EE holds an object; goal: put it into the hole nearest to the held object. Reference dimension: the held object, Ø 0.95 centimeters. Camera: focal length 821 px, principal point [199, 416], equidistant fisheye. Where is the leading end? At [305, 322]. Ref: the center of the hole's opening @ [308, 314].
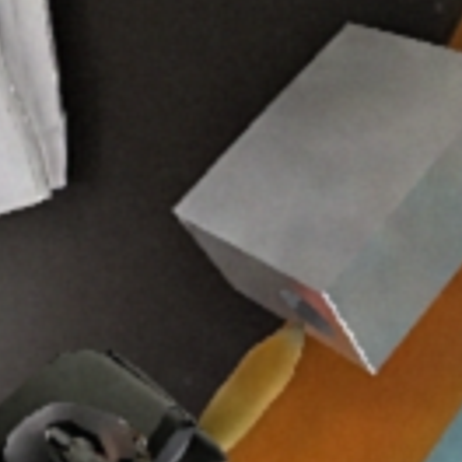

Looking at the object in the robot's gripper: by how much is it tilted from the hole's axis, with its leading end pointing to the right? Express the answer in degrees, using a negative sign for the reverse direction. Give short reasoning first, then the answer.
Leading end at [305, 322]
20 mm back along its center line: [240, 401]
If it were straight, that would be at [239, 400]
The difference has a component of 1.6 px to the right
At about 5.25 px/mm, that's 1.6 / 5.25 = 0.3 mm
Its back end leans asin(0.3 / 20) = 1° that way, so its leading end points to the left
So: -1
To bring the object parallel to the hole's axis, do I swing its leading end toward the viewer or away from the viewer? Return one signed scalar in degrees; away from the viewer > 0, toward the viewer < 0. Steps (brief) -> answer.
If it were straight, the object would be seen about 78° from end-on
It's seen about 74° from end-on
Its back end leans 78 - 74 = 4° toward the viewer, so its leading end points away from the viewer
So: -4
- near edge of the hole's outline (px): [314, 307]
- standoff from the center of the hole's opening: 0.1 mm
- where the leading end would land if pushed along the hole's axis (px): [305, 321]
